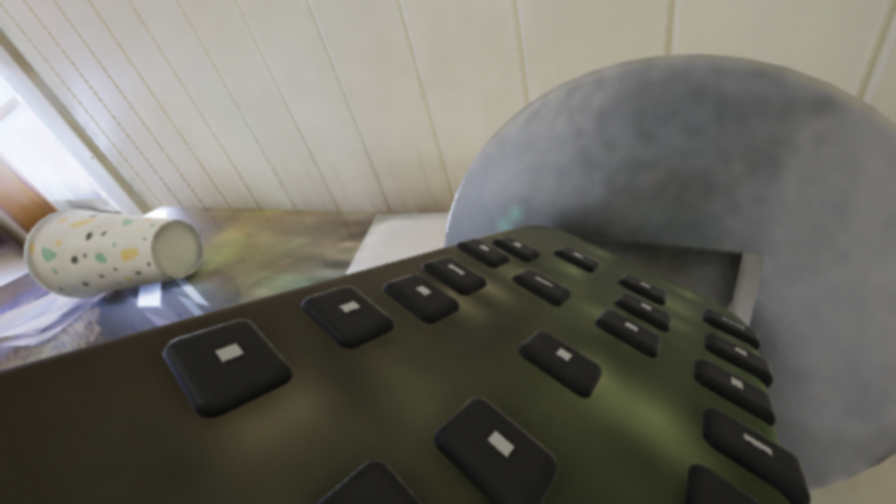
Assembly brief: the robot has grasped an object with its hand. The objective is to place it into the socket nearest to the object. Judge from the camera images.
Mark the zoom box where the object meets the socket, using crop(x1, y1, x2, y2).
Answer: crop(340, 34, 810, 504)
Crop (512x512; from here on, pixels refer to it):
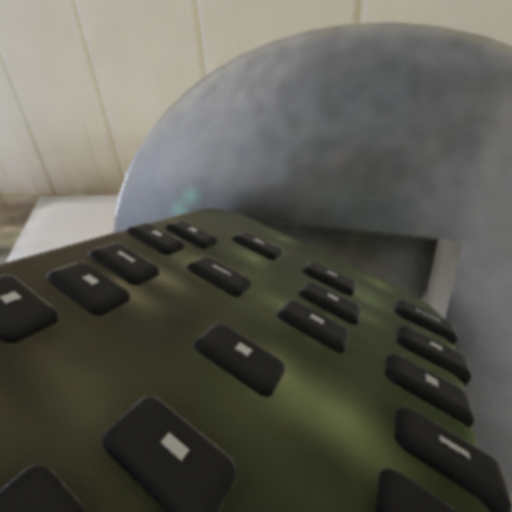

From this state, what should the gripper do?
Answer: Turn the object 19 deg counterclockwise, as seen from its rear end. Then push it straight in.
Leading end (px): (295, 286)
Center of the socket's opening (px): (298, 283)
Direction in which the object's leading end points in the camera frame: [0.60, -0.18, 0.78]
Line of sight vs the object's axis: 21 deg
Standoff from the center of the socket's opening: 2.6 mm
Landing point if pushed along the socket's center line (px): (297, 282)
